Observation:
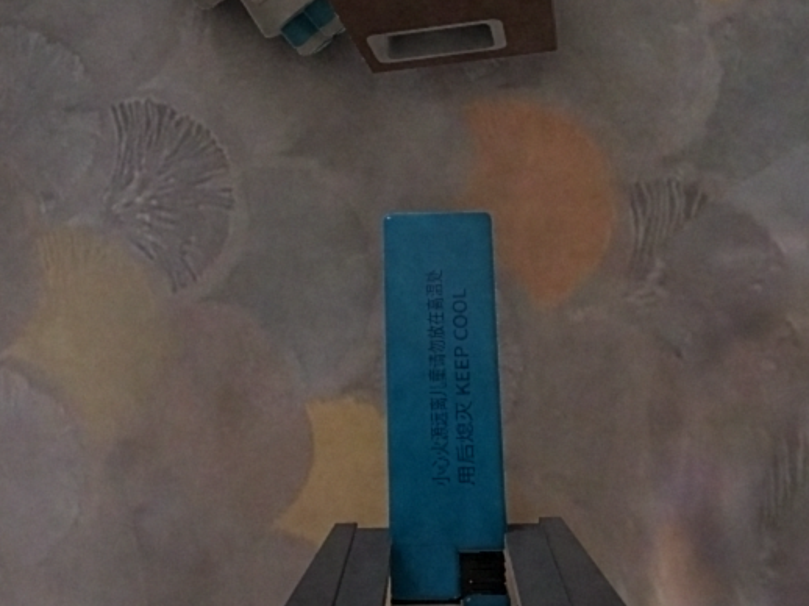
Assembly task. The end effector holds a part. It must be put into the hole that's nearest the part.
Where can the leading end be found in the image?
(436, 213)

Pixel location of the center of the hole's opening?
(437, 42)

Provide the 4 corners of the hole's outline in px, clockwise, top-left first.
(377, 37), (489, 22), (495, 46), (389, 60)

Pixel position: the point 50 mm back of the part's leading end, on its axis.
(445, 461)

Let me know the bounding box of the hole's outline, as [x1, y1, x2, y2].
[377, 22, 495, 60]

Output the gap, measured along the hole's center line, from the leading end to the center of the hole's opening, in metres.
0.036 m

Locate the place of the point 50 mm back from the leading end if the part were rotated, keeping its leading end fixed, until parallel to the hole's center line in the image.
(451, 468)

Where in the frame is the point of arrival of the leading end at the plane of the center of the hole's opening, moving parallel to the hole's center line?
(428, 64)

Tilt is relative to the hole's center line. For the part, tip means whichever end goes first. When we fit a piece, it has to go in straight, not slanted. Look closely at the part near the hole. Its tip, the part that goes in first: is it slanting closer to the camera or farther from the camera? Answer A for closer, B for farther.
A

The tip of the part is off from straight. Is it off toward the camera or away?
toward

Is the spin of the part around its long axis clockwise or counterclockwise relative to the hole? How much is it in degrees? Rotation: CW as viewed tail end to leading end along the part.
clockwise, 9 degrees

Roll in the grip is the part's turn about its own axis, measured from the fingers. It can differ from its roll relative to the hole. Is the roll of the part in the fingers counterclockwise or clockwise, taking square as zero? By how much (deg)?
0 degrees

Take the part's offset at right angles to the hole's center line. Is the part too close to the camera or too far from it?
Too far

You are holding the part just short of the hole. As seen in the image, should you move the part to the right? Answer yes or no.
Yes

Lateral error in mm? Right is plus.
-2 mm

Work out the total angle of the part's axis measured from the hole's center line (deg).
12 degrees
